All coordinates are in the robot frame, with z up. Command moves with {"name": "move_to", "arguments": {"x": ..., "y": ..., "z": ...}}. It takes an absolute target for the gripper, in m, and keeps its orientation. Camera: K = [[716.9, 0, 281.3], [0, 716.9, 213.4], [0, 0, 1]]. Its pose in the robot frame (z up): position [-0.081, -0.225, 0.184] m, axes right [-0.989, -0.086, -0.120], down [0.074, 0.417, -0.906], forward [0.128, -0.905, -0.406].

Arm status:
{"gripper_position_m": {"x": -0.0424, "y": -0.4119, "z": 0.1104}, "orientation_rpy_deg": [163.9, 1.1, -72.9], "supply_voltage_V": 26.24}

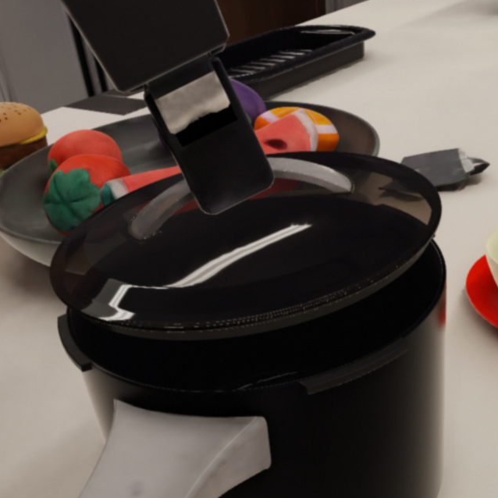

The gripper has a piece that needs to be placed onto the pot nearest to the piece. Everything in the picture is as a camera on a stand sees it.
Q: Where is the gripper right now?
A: {"x": -0.0424, "y": -0.4119, "z": 0.1104}
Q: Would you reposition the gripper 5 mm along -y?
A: {"name": "move_to", "arguments": {"x": -0.0424, "y": -0.4169, "z": 0.1104}}
